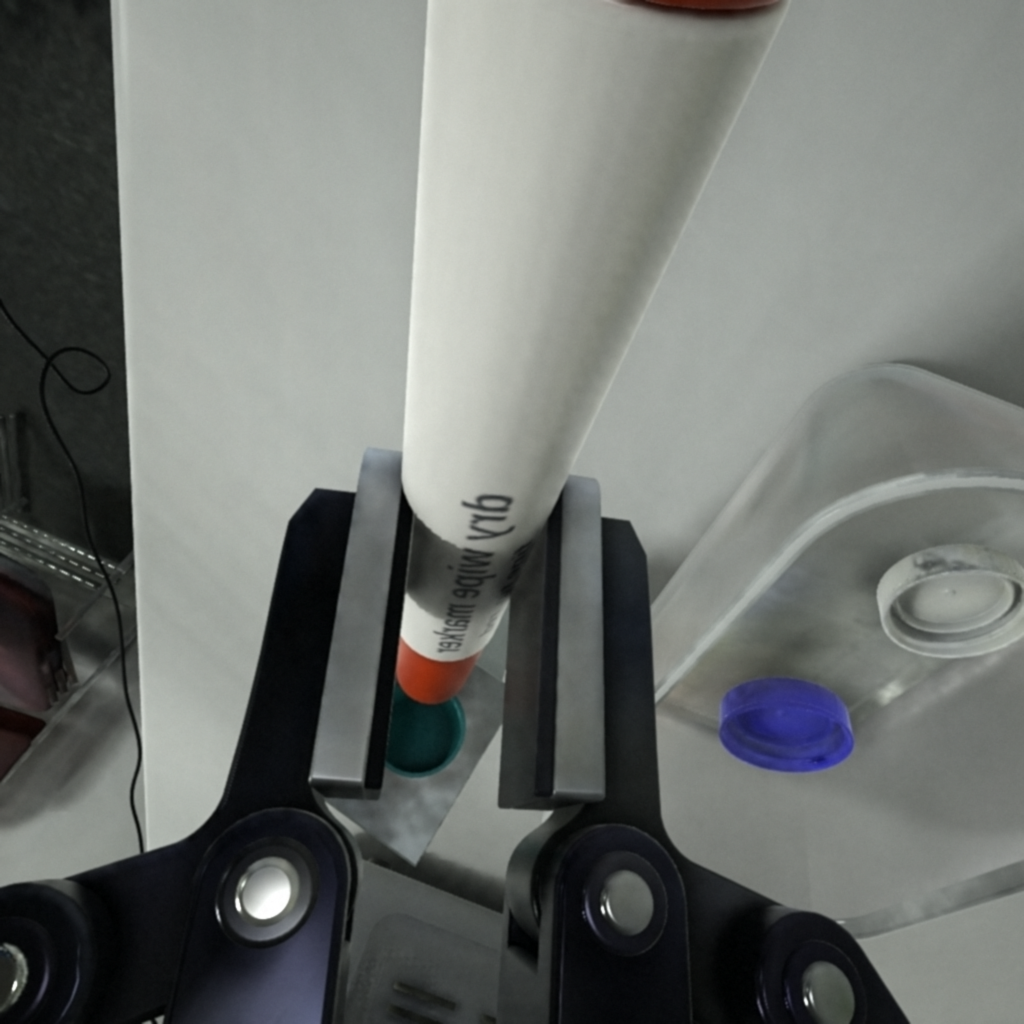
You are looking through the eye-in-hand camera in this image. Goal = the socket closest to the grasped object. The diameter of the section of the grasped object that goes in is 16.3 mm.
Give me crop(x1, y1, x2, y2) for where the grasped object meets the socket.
crop(220, 520, 550, 850)
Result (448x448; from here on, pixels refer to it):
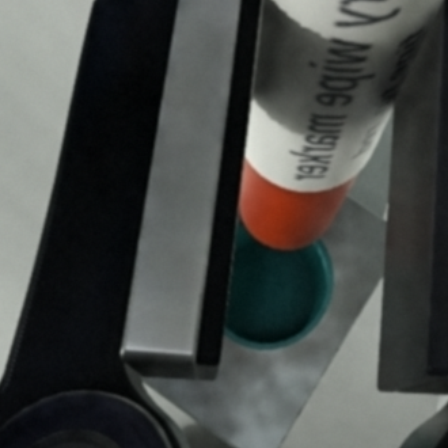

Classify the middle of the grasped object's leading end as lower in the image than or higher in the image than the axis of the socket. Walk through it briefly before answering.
Leading end at (288, 201), socket at (268, 279)
Gap along the axis ≈ 3.5 mm
Pushed straight in, it lands at (286, 206)
Its miss has a component of 73.7 px up in the image
Scale that way ≈ 6.4 px/mm
Offset = 73.7 / 6.4 = 11.5 mm
Answer: Higher

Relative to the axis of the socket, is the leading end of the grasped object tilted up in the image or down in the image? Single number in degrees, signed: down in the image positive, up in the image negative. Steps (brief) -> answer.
Leading end at (288, 201)
50 mm back along its center line: (320, 76)
If it were straight, that would be at (321, 102)
The difference has a component of 26.2 px up in the image
At about 8.62 px/mm, that's 26.2 / 8.62 = 3.0 mm
Its back end leans asin(3.0 / 50) = 3° that way, so its leading end points down in the image
Answer: 3

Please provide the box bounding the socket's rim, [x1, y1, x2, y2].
[207, 219, 327, 343]

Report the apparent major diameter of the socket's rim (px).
125 px

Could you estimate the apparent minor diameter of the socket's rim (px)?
118 px

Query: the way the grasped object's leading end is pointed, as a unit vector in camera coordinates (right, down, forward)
[-0.18, 0.49, 0.85]

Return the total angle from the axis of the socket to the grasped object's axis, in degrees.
3°
